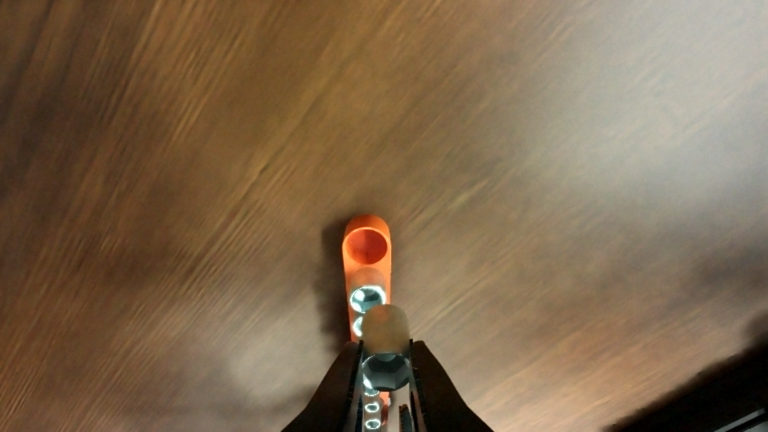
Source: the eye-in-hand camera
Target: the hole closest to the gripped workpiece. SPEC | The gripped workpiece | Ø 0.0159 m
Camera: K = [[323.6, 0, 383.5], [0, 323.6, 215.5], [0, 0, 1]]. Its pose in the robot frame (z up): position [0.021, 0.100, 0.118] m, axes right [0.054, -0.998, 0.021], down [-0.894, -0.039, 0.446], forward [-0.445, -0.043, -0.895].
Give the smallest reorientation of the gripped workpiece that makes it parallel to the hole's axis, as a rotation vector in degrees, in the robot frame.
[0, -5, 0]
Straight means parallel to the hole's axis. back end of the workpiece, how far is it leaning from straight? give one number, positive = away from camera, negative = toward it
-5°
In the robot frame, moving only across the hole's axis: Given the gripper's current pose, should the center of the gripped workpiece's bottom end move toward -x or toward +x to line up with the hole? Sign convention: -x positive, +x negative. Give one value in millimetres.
-14
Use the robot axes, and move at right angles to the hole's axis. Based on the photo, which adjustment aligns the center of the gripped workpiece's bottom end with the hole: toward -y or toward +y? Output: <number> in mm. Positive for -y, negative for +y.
-7
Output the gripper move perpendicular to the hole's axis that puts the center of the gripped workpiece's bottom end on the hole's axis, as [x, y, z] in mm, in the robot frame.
[13.7, 7.3, 0.0]
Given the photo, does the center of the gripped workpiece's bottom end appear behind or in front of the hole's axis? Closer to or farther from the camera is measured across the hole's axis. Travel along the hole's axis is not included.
Behind
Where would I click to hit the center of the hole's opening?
(366,247)
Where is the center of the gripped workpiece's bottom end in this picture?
(384,322)
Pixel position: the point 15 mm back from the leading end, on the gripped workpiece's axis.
(386,357)
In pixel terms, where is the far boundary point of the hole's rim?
(366,264)
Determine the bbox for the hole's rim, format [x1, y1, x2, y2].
[345, 229, 387, 264]
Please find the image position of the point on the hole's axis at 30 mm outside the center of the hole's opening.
(363,300)
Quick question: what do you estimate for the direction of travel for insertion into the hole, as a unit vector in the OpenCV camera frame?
[-0.02, -0.45, 0.89]
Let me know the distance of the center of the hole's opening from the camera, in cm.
12.5 cm
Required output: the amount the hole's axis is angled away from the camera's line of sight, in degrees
32
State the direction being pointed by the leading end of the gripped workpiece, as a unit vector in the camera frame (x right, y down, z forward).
[-0.02, -0.37, 0.93]
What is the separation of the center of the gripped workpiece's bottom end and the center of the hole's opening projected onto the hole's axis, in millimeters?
25
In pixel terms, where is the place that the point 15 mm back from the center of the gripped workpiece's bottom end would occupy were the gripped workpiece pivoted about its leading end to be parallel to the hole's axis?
(386,360)
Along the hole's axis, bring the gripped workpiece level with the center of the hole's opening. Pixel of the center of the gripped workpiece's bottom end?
(383,276)
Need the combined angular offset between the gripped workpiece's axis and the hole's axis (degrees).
5
